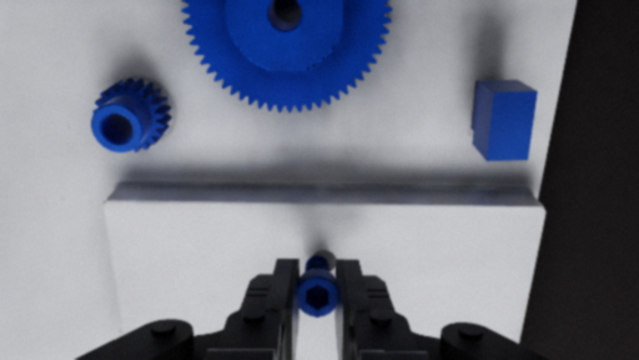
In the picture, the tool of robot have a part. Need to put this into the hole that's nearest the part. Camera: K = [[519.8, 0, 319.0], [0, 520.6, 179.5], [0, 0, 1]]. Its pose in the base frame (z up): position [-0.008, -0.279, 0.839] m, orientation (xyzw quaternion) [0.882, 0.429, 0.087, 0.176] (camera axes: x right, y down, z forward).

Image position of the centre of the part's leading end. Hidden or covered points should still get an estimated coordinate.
(317, 266)

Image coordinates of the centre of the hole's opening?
(323, 261)

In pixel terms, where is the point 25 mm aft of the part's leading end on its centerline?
(317, 293)

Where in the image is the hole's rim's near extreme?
(323, 250)

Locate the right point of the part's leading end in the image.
(328, 266)

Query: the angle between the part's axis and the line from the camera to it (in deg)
19°

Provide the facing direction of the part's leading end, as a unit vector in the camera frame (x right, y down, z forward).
[-0.01, -0.16, 0.99]

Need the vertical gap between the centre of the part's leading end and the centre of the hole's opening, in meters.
0.0031 m

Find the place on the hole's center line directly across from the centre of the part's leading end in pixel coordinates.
(323, 266)

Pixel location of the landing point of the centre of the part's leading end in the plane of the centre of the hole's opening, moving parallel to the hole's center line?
(317, 261)

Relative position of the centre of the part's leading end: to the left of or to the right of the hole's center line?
Left

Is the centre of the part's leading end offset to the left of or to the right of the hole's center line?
Left

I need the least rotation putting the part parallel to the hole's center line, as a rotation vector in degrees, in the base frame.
[9, 10, 0]

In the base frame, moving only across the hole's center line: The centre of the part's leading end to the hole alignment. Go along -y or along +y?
+y

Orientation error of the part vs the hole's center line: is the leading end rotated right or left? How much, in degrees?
Left, 1°

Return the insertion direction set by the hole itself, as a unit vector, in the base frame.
[0.00, 0.00, -1.00]

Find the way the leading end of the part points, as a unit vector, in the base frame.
[0.18, -0.15, -0.97]

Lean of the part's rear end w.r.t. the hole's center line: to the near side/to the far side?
Near side

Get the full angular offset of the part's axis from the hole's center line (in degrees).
14°

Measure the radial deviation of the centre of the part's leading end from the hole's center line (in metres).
0.0024 m
